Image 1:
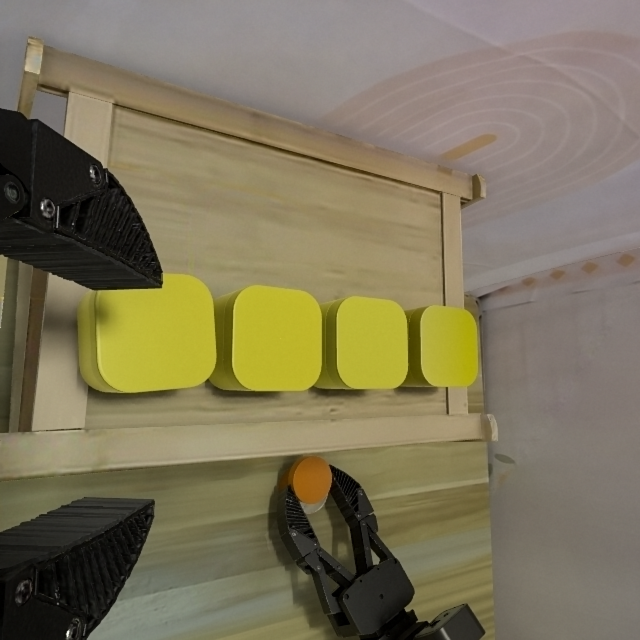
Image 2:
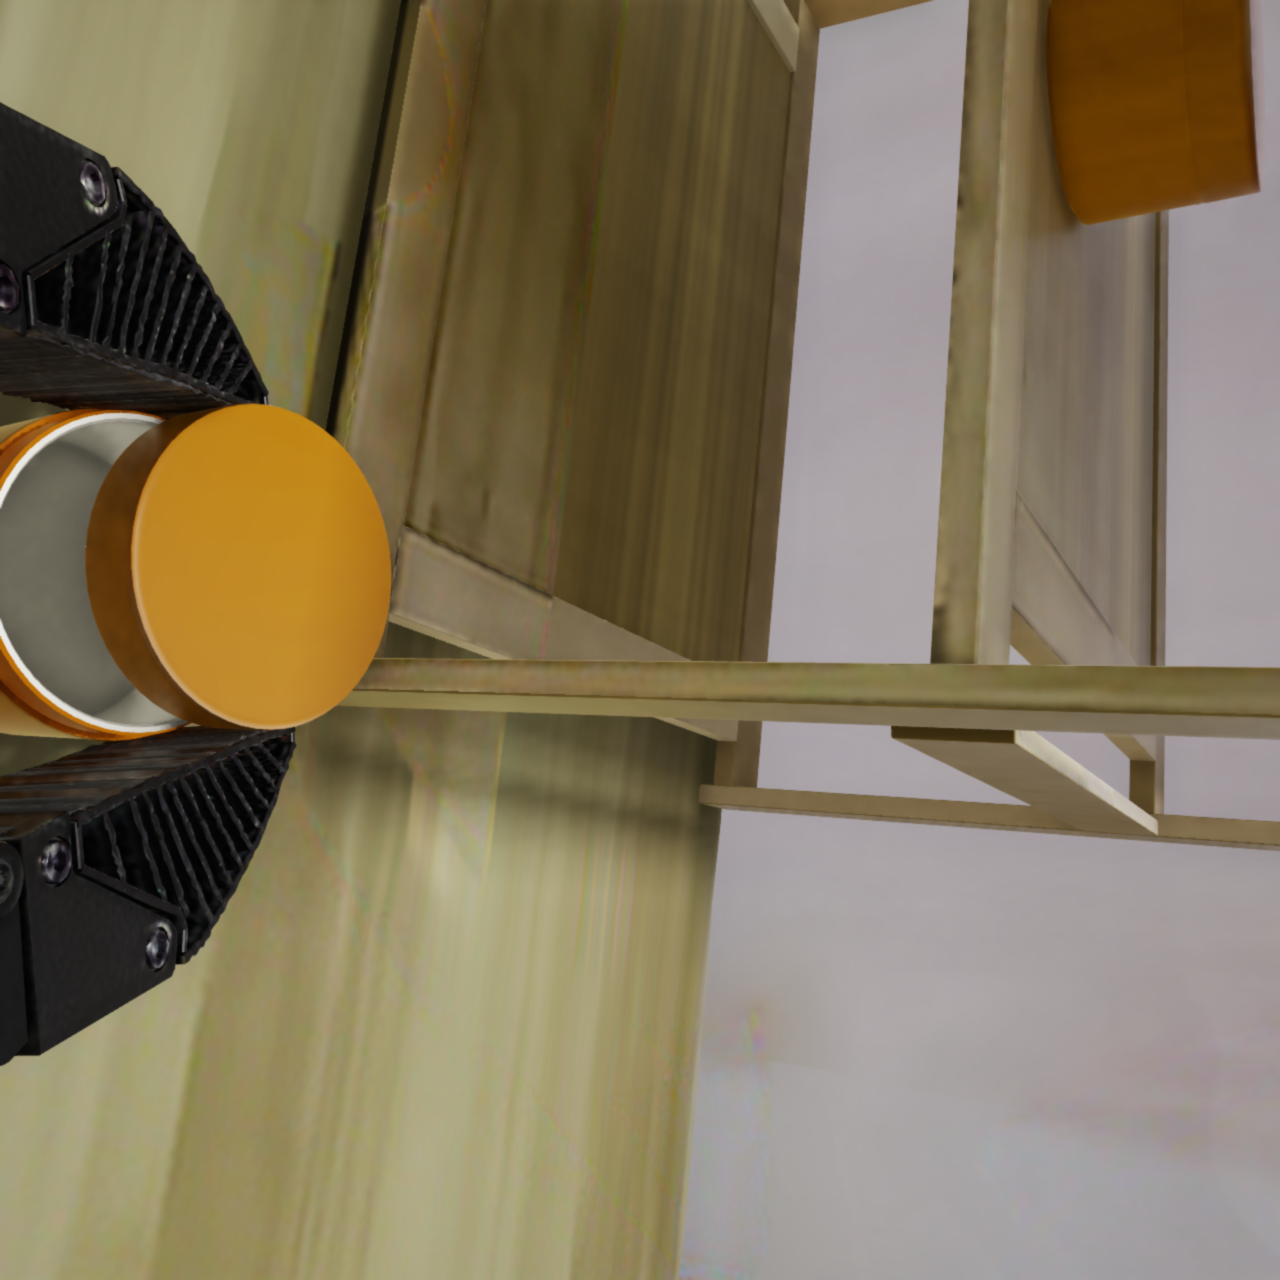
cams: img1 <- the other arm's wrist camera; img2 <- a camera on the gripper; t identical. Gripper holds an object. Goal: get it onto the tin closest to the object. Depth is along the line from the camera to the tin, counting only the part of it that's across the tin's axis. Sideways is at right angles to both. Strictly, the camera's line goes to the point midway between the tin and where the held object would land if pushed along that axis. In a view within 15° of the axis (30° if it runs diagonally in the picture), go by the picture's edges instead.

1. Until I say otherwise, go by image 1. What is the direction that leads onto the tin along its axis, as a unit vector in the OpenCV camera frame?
[-0.55, 0.12, 0.82]
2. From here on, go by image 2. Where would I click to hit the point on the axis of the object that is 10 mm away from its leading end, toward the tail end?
[274, 568]
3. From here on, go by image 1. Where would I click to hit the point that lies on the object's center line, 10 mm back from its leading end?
[312, 479]
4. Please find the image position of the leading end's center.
[307, 478]
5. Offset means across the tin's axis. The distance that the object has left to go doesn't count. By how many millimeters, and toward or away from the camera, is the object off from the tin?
8.6 mm toward the camera.
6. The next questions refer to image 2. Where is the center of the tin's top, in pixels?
[146, 573]
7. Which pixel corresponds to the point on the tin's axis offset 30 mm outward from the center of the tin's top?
[280, 562]
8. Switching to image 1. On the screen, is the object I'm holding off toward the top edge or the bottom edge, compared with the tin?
top
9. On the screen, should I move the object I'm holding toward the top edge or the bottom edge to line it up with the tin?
bottom
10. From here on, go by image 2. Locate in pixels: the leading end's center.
[232, 570]
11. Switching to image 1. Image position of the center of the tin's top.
[310, 491]
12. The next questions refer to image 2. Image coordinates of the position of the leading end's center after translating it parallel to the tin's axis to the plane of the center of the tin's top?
[226, 571]
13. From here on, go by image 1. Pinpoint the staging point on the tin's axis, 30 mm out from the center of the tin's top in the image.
[325, 495]
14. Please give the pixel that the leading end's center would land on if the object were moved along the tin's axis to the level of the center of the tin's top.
[307, 478]
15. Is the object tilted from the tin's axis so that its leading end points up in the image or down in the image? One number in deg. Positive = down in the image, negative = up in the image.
0
